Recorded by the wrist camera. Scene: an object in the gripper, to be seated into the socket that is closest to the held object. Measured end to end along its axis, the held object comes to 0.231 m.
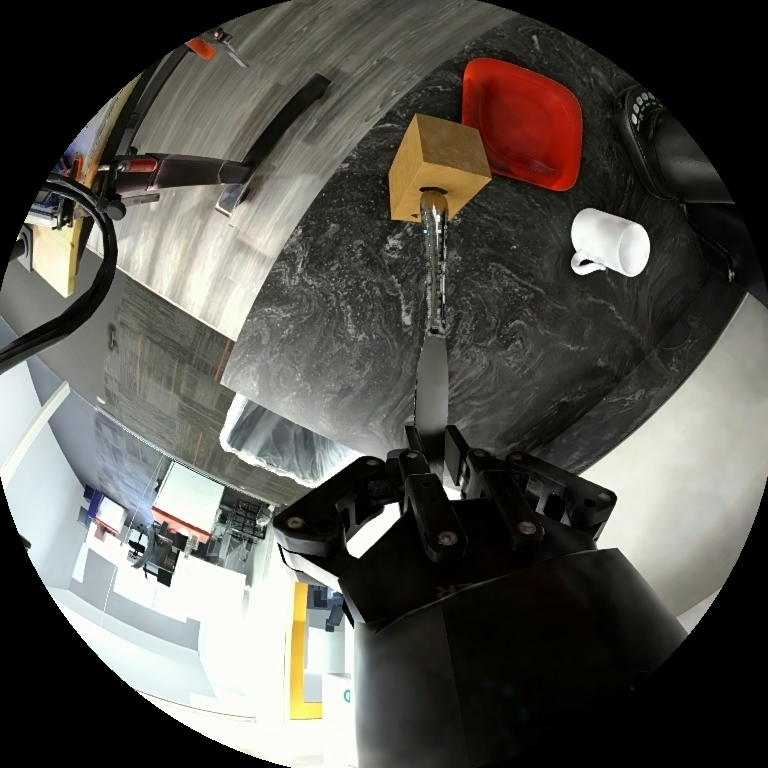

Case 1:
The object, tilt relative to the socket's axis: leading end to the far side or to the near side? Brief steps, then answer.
If it were straight, the object would be seen about 55° from end-on
It's seen about 47° from end-on
Its back end leans 55 - 47 = 8° to the near side, so its leading end points to the far side
Final answer: far side
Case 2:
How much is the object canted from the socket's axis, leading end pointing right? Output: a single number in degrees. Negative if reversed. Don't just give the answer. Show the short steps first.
Leading end at [433, 191]
50 mm back along its center line: [435, 242]
If it were straight, that would be at [439, 247]
The difference has a component of 3.8 px left
At about 1.42 px/mm, that's 3.8 / 1.42 = 2.7 mm
Its back end leans asin(2.7 / 50) = 3° that way, so its leading end points right
Final answer: 3
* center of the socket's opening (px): [433, 190]
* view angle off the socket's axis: 55°
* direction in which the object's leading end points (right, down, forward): [0.05, -1.00, 0.05]
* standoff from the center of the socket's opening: 0.8 mm
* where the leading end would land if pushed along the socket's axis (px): [433, 190]
